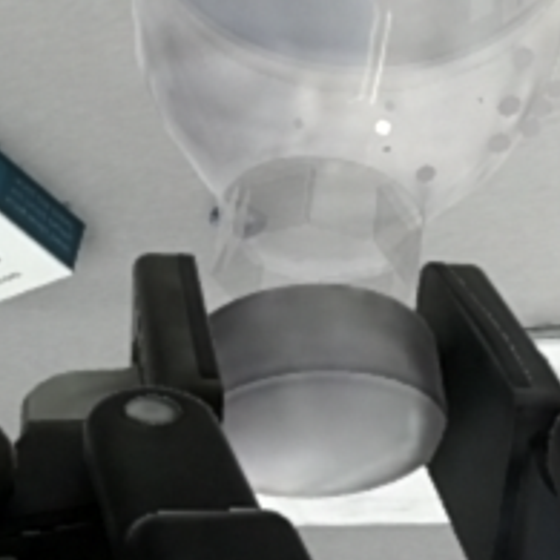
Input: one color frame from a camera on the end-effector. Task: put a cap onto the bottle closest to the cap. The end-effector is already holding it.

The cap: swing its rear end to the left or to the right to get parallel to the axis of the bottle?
Left

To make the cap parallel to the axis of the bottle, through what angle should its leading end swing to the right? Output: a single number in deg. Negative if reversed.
+11

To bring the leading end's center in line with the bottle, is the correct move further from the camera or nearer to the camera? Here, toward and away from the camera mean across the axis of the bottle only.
Nearer

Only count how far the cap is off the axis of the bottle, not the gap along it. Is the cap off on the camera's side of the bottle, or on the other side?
the other side

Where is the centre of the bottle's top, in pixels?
(312, 279)

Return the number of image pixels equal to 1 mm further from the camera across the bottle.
4.9

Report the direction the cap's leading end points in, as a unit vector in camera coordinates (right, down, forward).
[0.05, -0.78, 0.62]

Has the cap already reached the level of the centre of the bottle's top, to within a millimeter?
No

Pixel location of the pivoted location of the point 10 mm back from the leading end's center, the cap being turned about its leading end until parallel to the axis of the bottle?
(295, 425)

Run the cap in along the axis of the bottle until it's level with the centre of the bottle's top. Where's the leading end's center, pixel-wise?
(311, 294)
